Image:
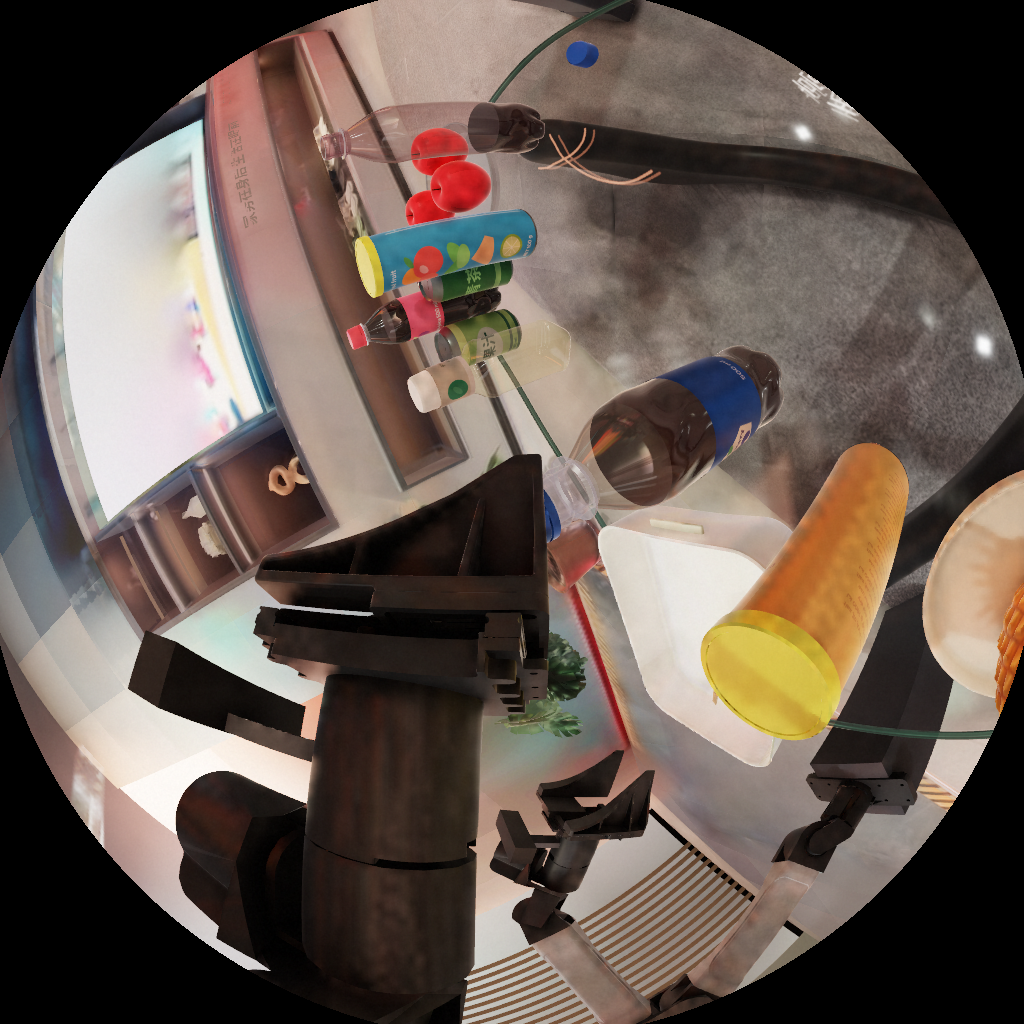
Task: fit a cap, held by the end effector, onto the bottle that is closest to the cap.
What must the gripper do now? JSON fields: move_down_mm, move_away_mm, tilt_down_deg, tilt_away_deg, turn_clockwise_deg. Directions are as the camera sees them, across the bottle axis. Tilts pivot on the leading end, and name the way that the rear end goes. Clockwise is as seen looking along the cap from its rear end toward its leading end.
{"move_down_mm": 0.1, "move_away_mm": 0.2, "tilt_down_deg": 1, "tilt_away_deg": 0, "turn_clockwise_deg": 0}
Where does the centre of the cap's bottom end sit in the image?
(539, 508)
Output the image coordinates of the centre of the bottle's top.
(543, 506)
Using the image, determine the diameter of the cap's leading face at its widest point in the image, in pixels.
68
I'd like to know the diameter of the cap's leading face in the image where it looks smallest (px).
26
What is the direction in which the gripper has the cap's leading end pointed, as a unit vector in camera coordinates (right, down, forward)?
[0.83, -0.46, 0.31]
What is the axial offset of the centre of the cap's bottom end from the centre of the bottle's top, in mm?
2.1
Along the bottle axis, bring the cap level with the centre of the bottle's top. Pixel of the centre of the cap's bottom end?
(543, 505)
